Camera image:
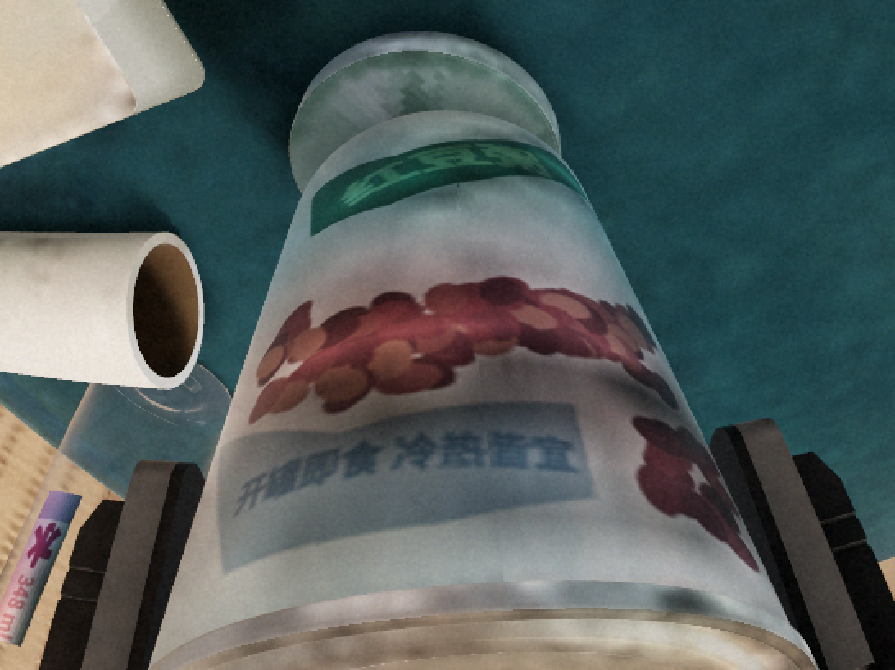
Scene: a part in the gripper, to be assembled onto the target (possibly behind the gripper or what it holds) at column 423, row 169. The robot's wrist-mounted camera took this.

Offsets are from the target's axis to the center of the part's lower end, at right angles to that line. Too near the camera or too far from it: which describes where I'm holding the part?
Too near the camera.
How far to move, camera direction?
1.2 mm away from the camera.
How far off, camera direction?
1.2 mm too close to the camera.
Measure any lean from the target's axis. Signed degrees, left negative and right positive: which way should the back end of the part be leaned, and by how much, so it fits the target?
-4°
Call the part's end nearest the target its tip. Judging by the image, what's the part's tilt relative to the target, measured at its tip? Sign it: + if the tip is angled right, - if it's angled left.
-4°
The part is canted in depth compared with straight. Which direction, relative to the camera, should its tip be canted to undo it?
Toward the camera
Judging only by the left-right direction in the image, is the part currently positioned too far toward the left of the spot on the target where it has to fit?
No
